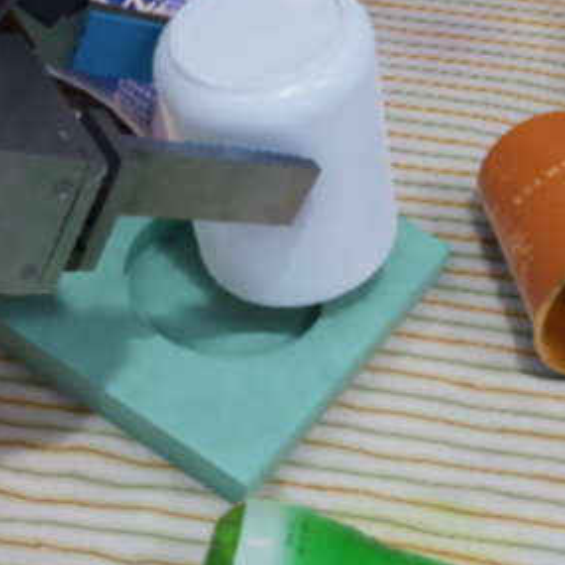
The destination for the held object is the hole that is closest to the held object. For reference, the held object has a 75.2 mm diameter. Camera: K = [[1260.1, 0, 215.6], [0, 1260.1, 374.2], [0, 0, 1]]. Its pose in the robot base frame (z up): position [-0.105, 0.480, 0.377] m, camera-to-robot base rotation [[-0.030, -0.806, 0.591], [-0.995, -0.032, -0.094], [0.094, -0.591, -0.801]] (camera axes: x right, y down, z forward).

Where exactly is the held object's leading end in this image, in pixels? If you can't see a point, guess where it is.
(297, 230)

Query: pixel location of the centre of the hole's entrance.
(226, 275)

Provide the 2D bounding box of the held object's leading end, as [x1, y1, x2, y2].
[201, 159, 397, 308]

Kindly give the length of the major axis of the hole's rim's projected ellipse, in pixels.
205 px

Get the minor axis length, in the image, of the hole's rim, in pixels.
155 px

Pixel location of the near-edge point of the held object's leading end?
(286, 308)

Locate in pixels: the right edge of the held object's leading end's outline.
(397, 230)

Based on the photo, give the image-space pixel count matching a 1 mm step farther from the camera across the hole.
2.0

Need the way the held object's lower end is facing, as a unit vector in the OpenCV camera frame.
[0.19, 0.58, 0.79]

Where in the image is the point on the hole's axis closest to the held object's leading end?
(229, 256)

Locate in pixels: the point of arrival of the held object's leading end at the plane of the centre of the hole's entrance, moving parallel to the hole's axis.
(293, 249)

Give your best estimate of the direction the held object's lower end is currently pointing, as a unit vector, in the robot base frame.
[0.00, -0.28, -0.96]

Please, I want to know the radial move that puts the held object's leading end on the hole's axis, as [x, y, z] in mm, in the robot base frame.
[-14.5, 26.7, 0.0]

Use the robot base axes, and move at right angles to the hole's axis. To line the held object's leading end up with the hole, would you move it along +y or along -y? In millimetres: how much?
+y, 26.7 mm

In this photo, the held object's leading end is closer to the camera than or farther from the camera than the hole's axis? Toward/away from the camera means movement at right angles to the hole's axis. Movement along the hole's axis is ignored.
Farther

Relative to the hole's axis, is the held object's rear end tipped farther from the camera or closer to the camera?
Closer

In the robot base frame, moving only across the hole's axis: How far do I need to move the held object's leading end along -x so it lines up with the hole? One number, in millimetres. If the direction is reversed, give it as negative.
14.5

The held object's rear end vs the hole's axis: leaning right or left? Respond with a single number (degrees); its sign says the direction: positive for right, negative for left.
-16
